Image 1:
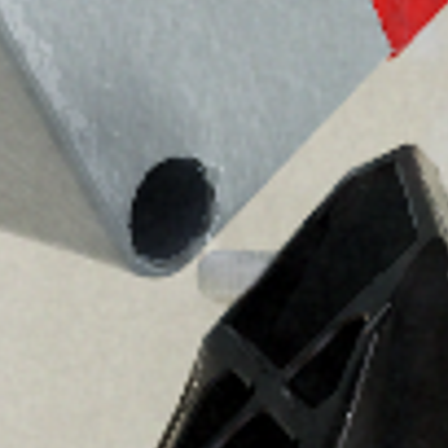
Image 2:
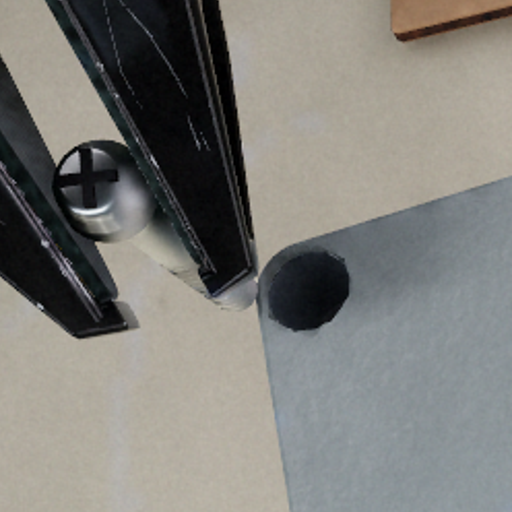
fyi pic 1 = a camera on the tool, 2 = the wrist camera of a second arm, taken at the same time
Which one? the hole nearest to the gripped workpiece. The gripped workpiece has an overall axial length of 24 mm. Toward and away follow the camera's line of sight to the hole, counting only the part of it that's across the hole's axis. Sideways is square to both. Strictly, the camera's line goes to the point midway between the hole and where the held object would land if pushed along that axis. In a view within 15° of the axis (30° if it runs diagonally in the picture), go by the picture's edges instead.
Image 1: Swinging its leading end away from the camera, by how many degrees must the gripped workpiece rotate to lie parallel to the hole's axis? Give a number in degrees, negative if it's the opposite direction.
1.2

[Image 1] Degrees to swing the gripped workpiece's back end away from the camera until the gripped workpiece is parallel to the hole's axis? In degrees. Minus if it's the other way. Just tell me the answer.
-1.2

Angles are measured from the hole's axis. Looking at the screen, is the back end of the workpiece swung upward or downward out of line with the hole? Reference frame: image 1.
upward

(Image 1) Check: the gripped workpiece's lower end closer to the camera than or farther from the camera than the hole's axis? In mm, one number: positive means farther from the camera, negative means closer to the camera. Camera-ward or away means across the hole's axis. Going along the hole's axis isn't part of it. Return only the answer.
5

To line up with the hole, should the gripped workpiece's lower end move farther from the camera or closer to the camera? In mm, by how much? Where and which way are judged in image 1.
5 mm closer
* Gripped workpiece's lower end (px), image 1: [209, 275]
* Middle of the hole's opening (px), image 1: [171, 210]
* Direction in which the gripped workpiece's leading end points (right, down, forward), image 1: [-0.79, -0.05, 0.62]
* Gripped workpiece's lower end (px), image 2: [238, 292]
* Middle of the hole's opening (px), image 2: [306, 288]
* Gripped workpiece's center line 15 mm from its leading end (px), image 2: [153, 227]
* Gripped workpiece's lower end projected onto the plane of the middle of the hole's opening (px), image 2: [248, 301]
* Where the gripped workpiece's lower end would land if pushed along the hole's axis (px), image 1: [194, 269]

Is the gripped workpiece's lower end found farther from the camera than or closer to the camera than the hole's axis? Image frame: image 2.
Farther

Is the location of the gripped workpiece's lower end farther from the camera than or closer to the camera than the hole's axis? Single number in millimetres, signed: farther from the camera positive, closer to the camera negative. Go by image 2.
4
